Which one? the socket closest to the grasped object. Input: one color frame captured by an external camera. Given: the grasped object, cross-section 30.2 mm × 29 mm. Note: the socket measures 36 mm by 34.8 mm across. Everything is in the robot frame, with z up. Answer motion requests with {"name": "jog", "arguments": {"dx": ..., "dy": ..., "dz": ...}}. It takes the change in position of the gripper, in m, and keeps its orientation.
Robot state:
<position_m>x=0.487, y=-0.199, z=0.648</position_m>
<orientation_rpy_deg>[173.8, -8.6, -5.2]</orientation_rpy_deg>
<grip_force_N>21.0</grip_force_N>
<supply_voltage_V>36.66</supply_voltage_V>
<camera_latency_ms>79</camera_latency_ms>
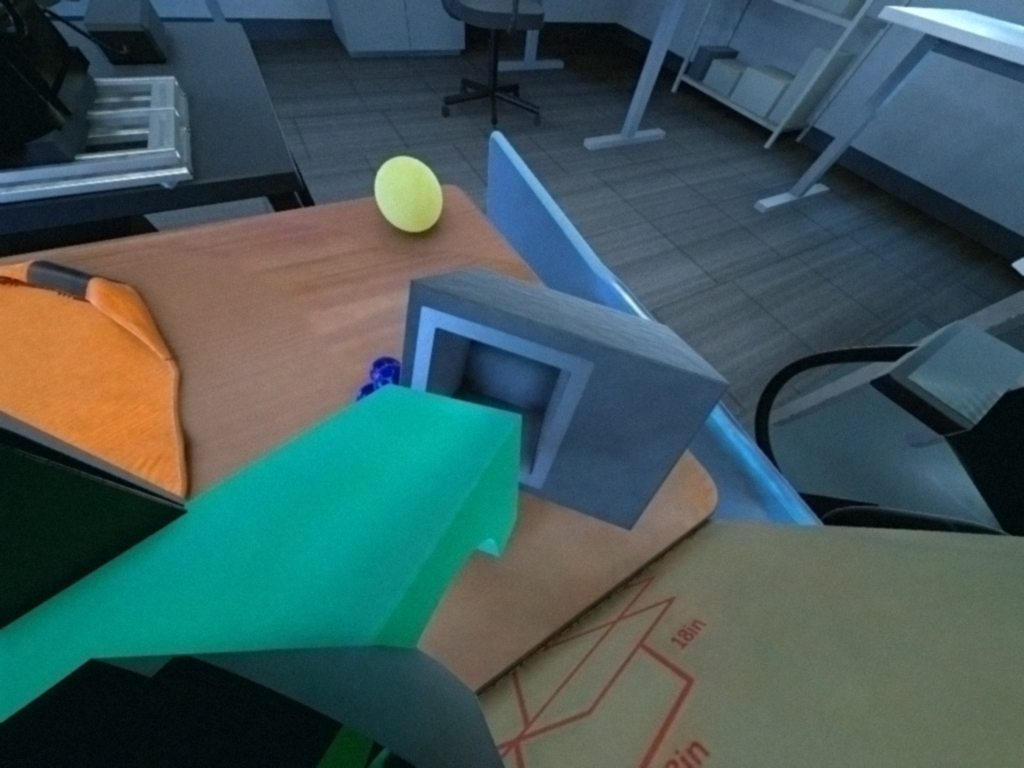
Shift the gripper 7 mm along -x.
{"name": "jog", "arguments": {"dx": -0.007, "dy": 0.000, "dz": 0.000}}
